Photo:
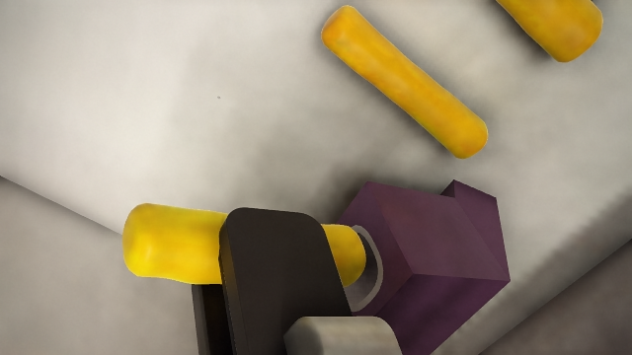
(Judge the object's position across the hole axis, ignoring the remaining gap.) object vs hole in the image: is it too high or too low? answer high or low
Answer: high
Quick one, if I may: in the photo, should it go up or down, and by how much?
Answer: Down, 2.7 mm
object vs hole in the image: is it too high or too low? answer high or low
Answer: high
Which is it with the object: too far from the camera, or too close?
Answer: Too close to the camera, 7.4 mm.
